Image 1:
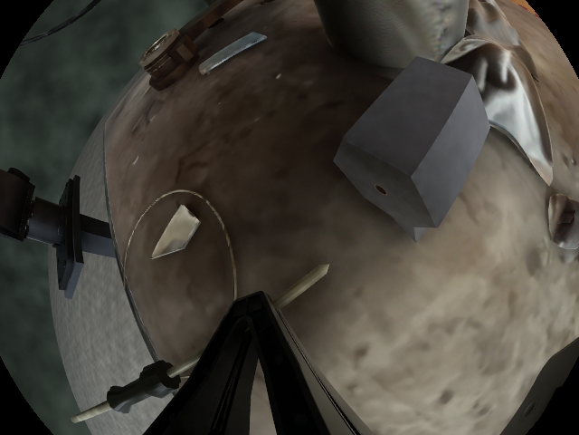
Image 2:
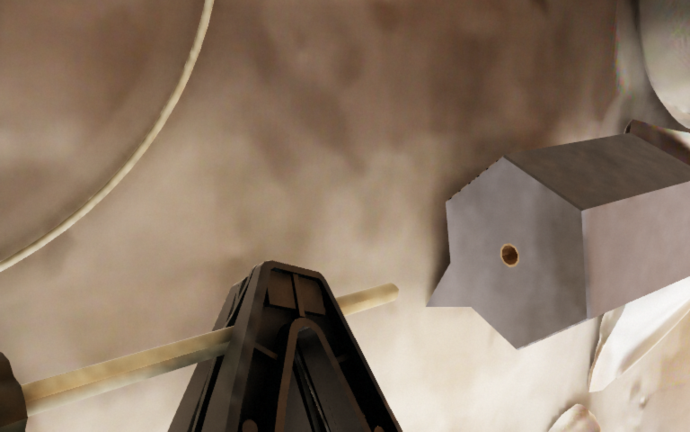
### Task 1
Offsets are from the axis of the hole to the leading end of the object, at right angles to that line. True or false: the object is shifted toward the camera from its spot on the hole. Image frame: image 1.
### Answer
False

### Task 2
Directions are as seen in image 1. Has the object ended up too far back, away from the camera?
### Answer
Yes

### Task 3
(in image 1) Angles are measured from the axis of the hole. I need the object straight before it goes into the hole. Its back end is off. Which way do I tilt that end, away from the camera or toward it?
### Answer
Away from the camera.

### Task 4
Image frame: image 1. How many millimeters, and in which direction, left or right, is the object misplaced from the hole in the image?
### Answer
3 mm, right

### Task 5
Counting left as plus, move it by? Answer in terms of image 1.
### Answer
3 mm

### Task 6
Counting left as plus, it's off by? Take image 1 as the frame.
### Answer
-3 mm

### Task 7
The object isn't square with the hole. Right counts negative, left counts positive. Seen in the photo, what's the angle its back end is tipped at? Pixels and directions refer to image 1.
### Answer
9°
